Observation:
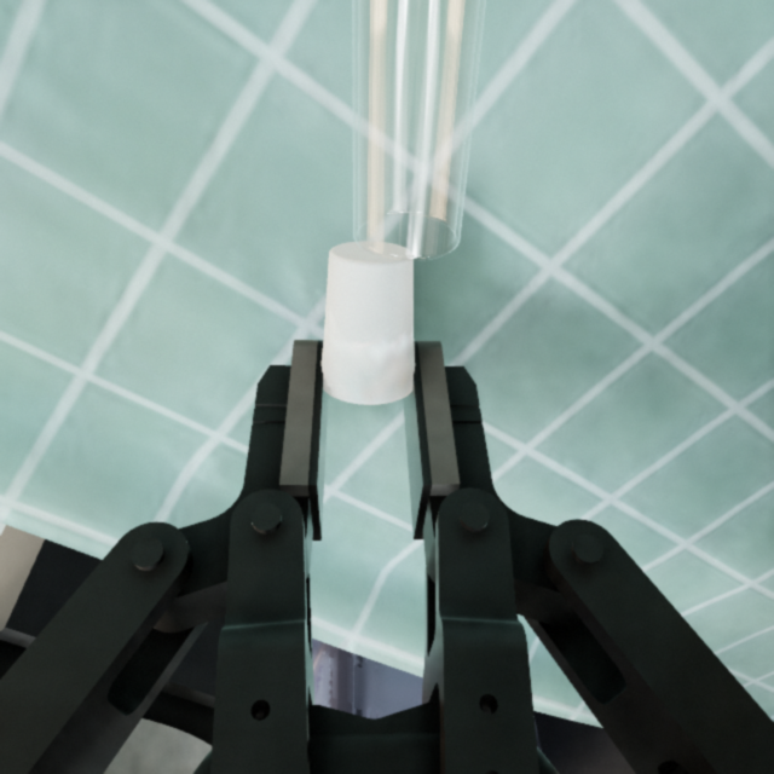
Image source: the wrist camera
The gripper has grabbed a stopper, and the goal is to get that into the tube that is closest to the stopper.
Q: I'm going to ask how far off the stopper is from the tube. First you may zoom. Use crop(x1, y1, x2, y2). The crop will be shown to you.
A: crop(200, 150, 490, 440)
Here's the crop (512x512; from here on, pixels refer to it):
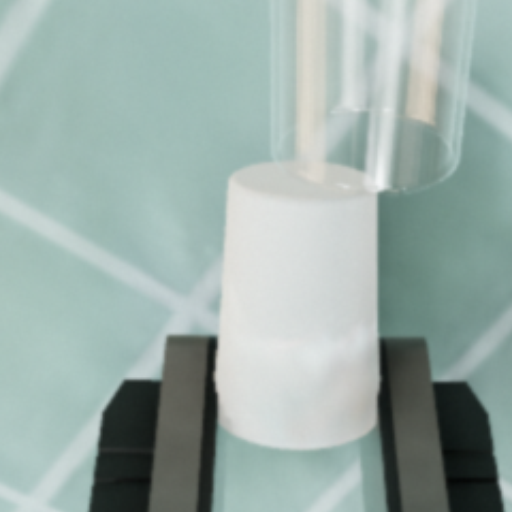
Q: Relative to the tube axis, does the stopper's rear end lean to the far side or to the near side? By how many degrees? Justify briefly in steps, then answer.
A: Leading end at (303,177)
20 mm back along its center line: (298,349)
If it were straight, that would be at (300,331)
The difference has a component of 21.4 px to the near side
At about 4.97 px/mm, that's 21.4 / 4.97 = 4.3 mm
Its rear end leans asin(4.3 / 20) = 12° that way, so its leading end points to the far side
So: near side, 12°
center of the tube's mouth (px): (365,152)
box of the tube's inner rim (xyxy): [279, 115, 451, 193]
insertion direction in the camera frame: [0.03, -0.78, -0.63]
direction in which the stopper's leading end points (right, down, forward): [0.04, -0.89, -0.45]
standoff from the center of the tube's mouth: 3.1 mm
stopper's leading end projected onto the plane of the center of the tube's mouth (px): (303,150)
